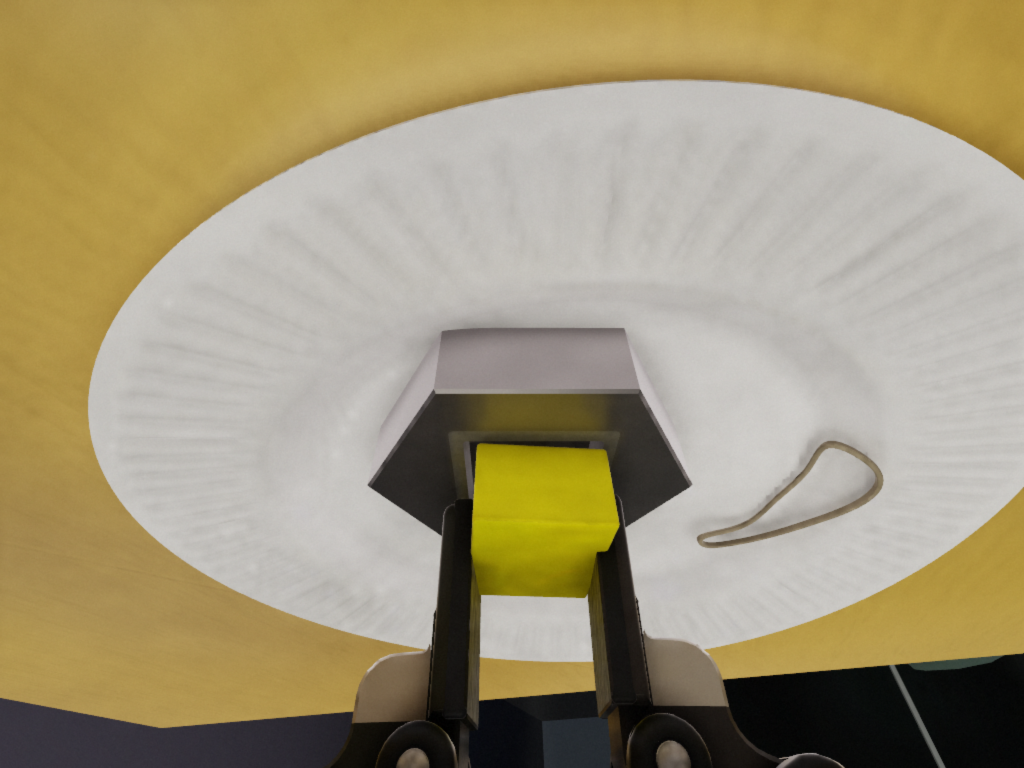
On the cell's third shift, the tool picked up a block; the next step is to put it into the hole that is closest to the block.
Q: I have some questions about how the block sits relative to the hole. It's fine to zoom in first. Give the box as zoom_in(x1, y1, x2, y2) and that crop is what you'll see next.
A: zoom_in(380, 380, 670, 670)
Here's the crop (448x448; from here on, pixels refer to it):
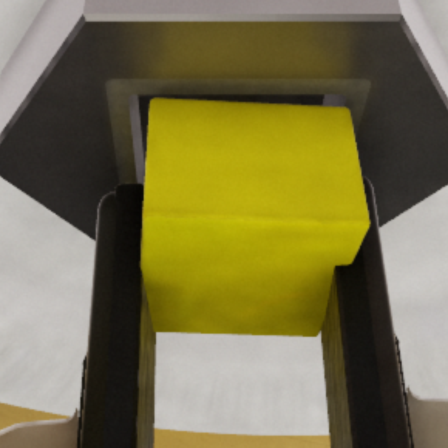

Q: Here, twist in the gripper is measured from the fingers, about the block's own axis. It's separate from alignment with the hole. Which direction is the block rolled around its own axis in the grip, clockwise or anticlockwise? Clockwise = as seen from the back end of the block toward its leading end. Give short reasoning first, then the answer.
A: Across its leading end, its midline runs from (146,165) to (326,173)
Square in the fingers, that would run from (146,171) to (327,167)
So it's rolled about 7° clockwise
Answer: Clockwise

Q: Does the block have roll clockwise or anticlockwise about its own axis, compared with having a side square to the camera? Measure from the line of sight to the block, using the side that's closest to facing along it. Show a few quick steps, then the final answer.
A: Across its leading end, its midline runs from (146,165) to (326,173)
Square to the camera, that would run from (146,172) to (327,166)
So it's rolled about 8° clockwise
Answer: Clockwise

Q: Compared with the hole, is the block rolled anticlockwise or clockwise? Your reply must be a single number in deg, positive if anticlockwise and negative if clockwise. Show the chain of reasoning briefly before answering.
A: Across its leading end, its midline runs from (146,165) to (326,173)
Matched to the hole, that would run from (146,169) to (327,169)
So it's rolled about 4° clockwise
Answer: -4

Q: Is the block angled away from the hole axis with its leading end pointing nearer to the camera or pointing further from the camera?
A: Further

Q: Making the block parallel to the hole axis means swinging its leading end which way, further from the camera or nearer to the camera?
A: Nearer

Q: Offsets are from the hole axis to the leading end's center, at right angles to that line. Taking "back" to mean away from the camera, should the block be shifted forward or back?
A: back

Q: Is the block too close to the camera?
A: Yes.
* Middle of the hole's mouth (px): (232,165)
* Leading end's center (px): (237,169)
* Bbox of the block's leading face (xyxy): [143, 94, 350, 228]
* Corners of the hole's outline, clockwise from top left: (127,94), (347,94), (315,221), (141,222)
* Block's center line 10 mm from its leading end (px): (239,233)
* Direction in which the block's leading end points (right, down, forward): [0.00, -0.70, 0.71]
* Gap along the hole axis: 1.9 mm
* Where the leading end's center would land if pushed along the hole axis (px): (236,157)
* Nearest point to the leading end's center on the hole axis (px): (233,177)
